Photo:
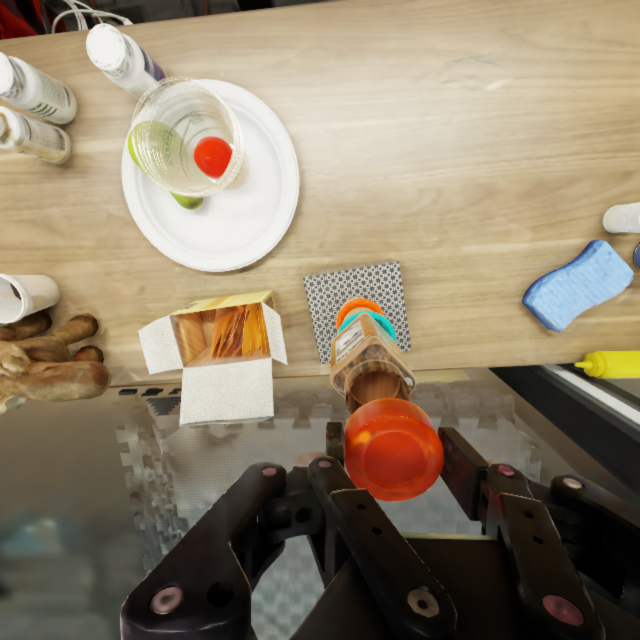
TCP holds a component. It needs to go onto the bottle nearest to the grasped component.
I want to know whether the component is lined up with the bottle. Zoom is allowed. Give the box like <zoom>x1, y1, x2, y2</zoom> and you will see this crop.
<zoom>290, 340, 470, 520</zoom>
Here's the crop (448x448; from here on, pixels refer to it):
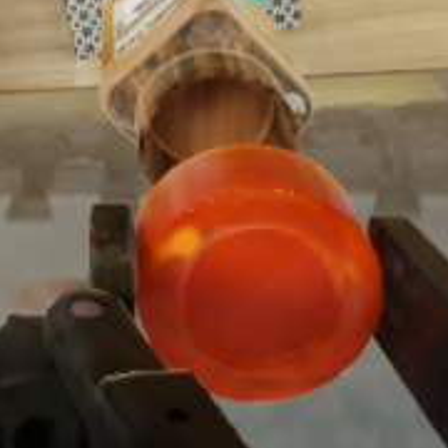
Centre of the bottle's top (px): (218, 145)
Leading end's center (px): (245, 249)
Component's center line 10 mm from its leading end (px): (254, 281)
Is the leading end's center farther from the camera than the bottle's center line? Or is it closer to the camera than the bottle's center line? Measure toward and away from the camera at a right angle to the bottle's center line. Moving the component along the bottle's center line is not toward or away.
Farther
